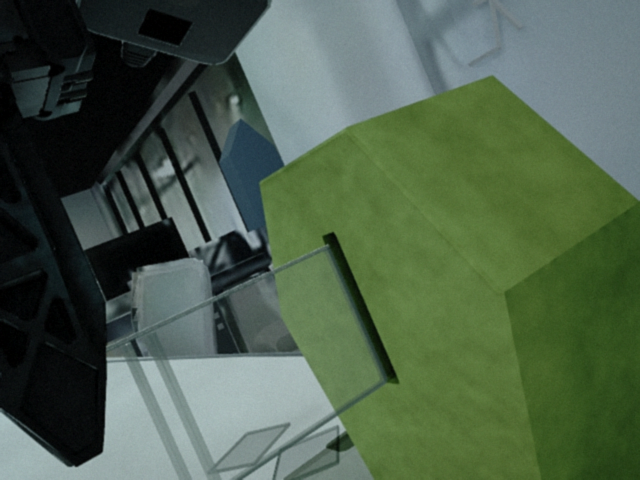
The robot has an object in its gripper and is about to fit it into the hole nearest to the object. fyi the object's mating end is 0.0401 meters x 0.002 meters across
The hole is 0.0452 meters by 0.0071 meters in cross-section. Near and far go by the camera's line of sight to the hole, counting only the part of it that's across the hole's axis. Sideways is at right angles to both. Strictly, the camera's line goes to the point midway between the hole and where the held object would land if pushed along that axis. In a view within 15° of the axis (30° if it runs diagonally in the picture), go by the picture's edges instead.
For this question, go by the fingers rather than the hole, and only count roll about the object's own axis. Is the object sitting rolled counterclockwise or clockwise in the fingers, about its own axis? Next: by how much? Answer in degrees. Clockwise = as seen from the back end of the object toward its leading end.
Counterclockwise, 1°
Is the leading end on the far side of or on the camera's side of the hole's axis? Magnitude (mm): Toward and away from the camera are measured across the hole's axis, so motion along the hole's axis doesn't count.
Camera's side, 2.4 mm
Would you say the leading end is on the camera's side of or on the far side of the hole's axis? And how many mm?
Camera's side, 2.4 mm
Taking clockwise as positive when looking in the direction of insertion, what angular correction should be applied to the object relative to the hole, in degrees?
2°
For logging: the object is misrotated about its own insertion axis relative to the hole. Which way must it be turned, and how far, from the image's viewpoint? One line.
clockwise 2 degrees
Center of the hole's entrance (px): (360, 309)
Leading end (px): (357, 313)
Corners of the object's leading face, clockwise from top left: (325, 245), (328, 244), (389, 381), (385, 381)
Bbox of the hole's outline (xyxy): [321, 231, 400, 384]
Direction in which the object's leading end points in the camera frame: [0.78, -0.35, 0.52]
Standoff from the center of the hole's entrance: 3.0 mm
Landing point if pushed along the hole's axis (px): (365, 308)
